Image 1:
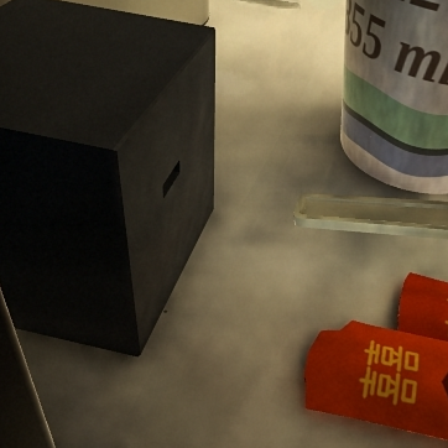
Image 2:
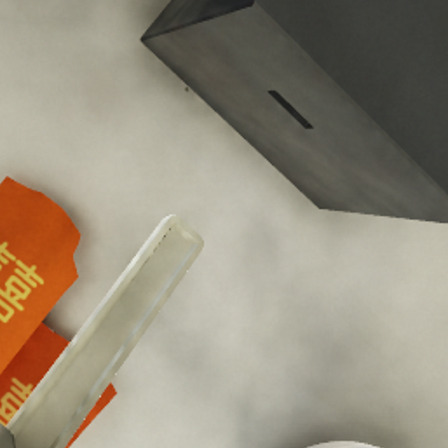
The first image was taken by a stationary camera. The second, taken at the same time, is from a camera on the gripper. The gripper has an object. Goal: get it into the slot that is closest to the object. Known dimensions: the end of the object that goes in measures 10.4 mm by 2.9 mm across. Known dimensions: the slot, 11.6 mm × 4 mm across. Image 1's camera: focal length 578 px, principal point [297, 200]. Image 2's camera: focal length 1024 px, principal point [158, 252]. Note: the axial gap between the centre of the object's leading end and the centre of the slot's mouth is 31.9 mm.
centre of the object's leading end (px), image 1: [296, 209]
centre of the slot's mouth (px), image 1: [171, 178]
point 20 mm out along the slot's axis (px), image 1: [250, 194]
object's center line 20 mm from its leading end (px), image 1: [381, 215]
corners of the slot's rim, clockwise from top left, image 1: [179, 159], [180, 172], [163, 199], [162, 185]
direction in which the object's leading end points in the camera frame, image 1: [-0.97, -0.07, 0.23]
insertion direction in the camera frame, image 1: [-0.98, -0.20, 0.09]
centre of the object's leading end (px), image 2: [187, 227]
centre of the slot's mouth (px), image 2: [290, 109]
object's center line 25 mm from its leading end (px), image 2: [114, 328]
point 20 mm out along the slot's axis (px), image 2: [230, 186]
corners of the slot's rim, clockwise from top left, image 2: [266, 90], [275, 89], [314, 128], [305, 128]
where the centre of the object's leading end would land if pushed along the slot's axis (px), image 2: [284, 103]
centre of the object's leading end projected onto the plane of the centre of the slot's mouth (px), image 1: [169, 183]
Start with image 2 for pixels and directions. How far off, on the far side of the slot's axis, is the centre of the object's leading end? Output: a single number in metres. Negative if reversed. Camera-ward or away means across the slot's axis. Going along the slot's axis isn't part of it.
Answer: -0.0004
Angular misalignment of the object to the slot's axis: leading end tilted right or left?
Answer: left
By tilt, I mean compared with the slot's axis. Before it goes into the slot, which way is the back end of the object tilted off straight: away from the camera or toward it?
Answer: The back end is tilted 10.9° toward the camera.
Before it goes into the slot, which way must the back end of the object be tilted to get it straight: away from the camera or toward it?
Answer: The back end must be tilted 10.9° away from the camera.
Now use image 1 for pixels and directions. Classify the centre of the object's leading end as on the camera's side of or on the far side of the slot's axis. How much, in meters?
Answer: 0.0012 m to the camera's side
